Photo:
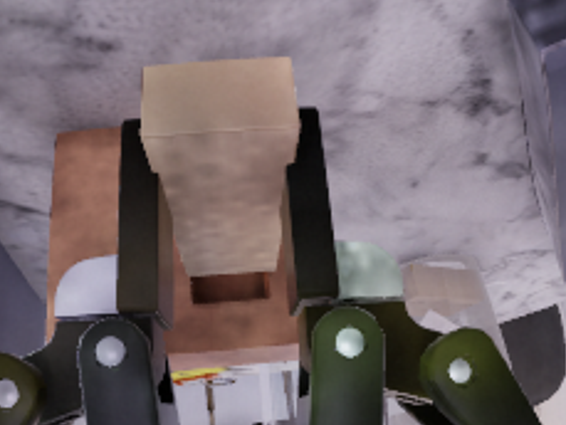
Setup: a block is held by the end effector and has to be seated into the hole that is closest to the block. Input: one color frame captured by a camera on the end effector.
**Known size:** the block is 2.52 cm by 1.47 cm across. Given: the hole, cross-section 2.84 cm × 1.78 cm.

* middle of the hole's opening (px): [229, 278]
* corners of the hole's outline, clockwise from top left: [188, 258], [265, 253], [271, 298], [192, 304]
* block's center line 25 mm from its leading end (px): [227, 215]
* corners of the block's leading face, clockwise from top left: [185, 229], [271, 223], [276, 271], [187, 277]
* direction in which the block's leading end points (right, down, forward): [0.01, 0.29, 0.96]
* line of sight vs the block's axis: 19.7°
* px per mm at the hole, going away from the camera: 2.6
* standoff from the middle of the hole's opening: 41.7 mm
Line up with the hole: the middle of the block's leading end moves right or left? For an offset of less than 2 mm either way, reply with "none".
none
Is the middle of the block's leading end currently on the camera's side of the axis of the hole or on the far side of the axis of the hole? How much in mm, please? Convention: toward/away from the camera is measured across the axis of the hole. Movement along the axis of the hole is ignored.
7.5 mm to the camera's side
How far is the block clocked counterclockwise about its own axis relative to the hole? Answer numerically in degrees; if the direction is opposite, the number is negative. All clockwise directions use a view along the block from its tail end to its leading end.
-1.9
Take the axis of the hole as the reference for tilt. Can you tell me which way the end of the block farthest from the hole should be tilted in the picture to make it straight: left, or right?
Right
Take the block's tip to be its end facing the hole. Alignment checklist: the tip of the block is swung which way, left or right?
right
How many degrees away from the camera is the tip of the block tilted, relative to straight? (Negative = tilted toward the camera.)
4.9°
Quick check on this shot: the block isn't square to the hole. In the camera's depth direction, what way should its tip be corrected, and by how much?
Toward the camera, 4.9°
